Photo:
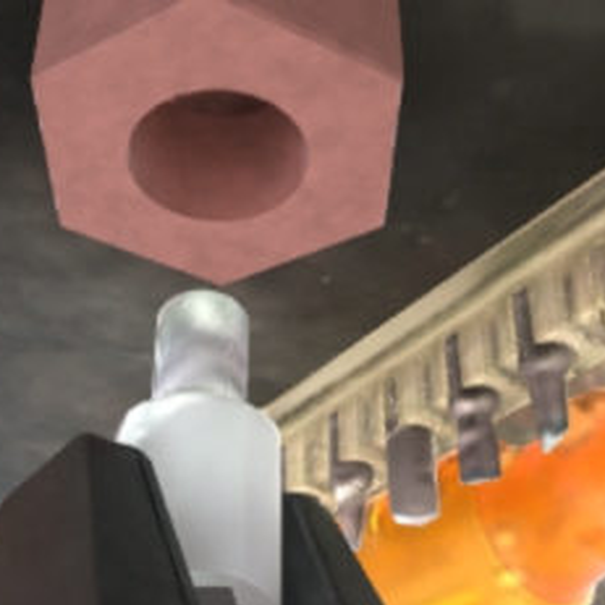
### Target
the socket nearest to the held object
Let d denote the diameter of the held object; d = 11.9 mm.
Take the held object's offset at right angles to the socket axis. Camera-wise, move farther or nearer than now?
Farther

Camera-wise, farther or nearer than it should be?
Nearer

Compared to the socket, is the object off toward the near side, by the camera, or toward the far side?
Toward the near side, 8.3 mm.
